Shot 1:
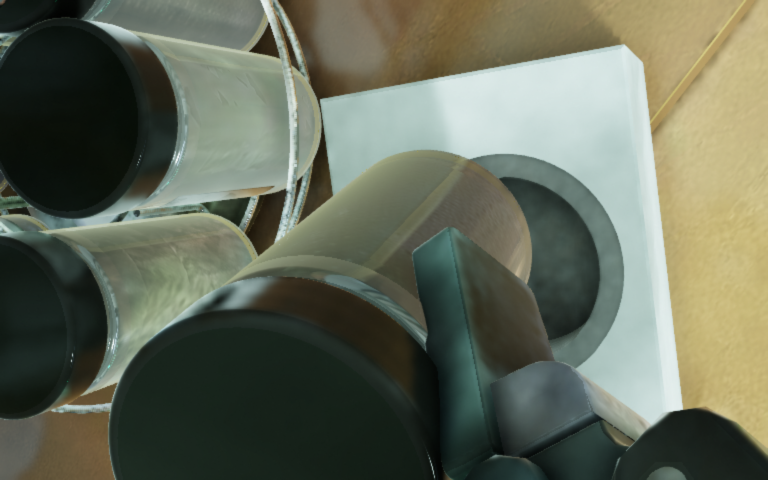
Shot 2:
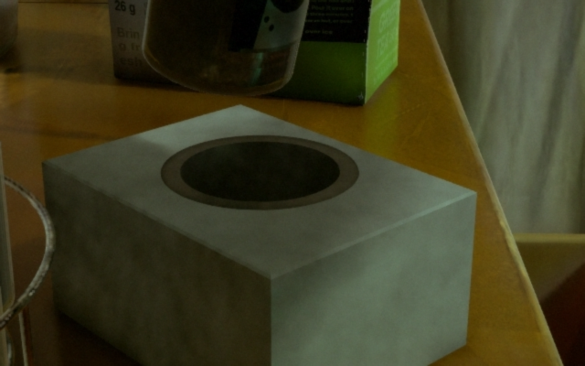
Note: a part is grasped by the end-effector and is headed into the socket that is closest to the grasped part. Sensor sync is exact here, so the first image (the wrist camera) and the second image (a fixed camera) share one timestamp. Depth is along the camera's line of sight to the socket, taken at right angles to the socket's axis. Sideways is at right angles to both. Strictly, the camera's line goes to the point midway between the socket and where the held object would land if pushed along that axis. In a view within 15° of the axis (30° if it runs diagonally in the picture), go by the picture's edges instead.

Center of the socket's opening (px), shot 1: x=503, y=272
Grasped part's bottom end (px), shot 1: x=432, y=246
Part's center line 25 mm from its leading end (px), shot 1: x=402, y=287
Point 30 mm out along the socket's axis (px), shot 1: x=470, y=290
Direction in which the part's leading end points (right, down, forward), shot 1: [0.28, -0.31, 0.91]
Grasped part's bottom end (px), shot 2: x=217, y=63
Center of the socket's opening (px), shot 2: x=260, y=169
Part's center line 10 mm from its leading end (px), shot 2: x=222, y=31
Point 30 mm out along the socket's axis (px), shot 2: x=259, y=72
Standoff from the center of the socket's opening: 31.5 mm
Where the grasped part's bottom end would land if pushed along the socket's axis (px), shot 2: x=219, y=165
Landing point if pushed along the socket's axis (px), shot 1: x=471, y=232
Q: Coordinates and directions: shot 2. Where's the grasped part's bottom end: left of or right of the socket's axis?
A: Left
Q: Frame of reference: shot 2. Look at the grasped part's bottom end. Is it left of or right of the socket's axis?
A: Left
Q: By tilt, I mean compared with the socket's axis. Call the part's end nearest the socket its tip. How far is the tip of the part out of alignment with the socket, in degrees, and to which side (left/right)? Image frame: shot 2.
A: 11 degrees, left
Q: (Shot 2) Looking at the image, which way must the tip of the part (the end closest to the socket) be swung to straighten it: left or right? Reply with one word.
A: right
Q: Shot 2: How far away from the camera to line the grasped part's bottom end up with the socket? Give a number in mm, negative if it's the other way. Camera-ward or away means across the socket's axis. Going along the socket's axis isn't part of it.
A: -3.7
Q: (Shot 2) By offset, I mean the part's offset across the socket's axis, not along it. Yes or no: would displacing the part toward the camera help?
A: Yes
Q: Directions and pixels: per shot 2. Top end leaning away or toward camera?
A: toward
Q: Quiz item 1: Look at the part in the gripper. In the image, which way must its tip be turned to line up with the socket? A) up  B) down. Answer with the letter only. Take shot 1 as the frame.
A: B
